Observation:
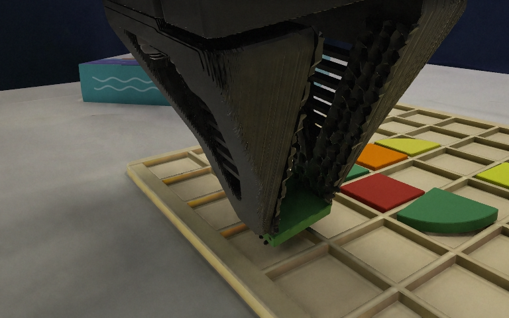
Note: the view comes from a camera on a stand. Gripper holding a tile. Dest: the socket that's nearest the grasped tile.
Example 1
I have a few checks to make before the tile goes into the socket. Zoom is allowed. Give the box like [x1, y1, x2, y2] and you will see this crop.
[200, 88, 430, 318]
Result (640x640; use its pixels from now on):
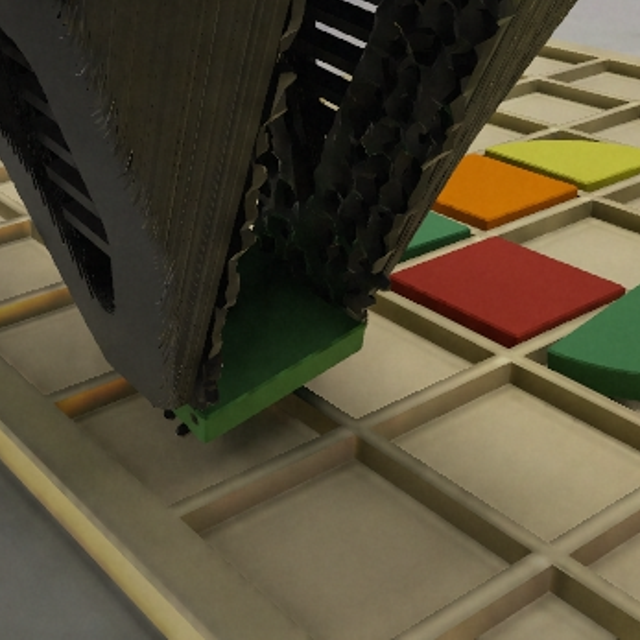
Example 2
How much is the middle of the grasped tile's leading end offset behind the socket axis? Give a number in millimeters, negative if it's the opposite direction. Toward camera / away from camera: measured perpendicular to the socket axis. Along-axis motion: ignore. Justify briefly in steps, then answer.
Lower end at (221, 334), socket at (193, 414)
Gap along the axis ≈ 10.1 mm
Pushed straight in, it lands at (222, 401)
Its miss has a component of 12.6 px away from the viewer
Scale that way ≈ 4.13 px/mm
Offset = 12.6 / 4.13 = 3.1 mm
=> 3.1
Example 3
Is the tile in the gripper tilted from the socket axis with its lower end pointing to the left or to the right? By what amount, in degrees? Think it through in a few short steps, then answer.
Lower end at (221, 334)
10 mm back along its center line: (223, 278)
If it were straight, that would be at (220, 264)
The difference has a component of 2.3 px to the right
At about 7.98 px/mm, that's 2.3 / 7.98 = 0.3 mm
Its rear end leans asin(0.3 / 10) = 2° that way, so its lower end points to the left
=> 2° left
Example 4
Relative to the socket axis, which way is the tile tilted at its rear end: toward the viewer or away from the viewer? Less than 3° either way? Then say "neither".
Toward
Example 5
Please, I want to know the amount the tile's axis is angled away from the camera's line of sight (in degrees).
44
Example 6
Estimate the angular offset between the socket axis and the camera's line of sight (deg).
57
